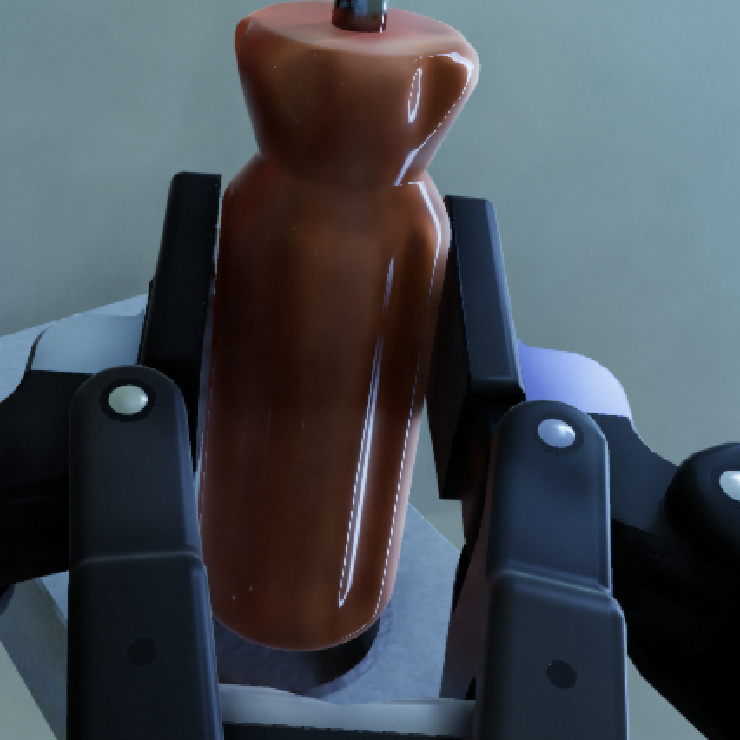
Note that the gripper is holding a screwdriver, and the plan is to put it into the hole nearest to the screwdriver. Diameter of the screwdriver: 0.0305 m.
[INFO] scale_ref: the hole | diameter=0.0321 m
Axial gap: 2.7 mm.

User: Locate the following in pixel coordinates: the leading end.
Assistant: x=290, y=588
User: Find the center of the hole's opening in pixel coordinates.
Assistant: x=276, y=598
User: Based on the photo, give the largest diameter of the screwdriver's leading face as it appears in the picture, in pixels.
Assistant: 183 px
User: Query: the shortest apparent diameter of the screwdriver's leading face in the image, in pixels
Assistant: 130 px
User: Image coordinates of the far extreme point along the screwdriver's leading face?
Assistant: x=298, y=528
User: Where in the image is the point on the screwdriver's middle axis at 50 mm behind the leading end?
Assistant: x=325, y=295
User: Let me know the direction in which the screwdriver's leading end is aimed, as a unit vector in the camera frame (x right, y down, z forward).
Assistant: [-0.10, 0.92, 0.38]
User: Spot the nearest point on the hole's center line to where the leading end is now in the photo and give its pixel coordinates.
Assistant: x=278, y=586
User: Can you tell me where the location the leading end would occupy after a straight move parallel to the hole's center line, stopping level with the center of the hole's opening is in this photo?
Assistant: x=288, y=601
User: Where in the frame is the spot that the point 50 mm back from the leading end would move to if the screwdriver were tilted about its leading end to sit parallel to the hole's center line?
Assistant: x=331, y=319
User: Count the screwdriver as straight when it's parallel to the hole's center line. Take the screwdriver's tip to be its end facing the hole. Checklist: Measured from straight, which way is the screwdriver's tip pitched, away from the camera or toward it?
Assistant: The tip is pitched 6° toward the camera.
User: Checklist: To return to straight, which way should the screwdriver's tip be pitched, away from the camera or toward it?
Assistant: The tip should be pitched 6° away from the camera.
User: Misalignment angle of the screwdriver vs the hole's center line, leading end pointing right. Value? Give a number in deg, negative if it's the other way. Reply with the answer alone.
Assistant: 1
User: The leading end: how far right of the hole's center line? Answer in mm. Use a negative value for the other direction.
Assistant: 2
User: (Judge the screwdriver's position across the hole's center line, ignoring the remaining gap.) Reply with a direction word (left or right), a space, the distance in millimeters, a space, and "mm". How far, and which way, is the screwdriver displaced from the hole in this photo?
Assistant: right 2 mm
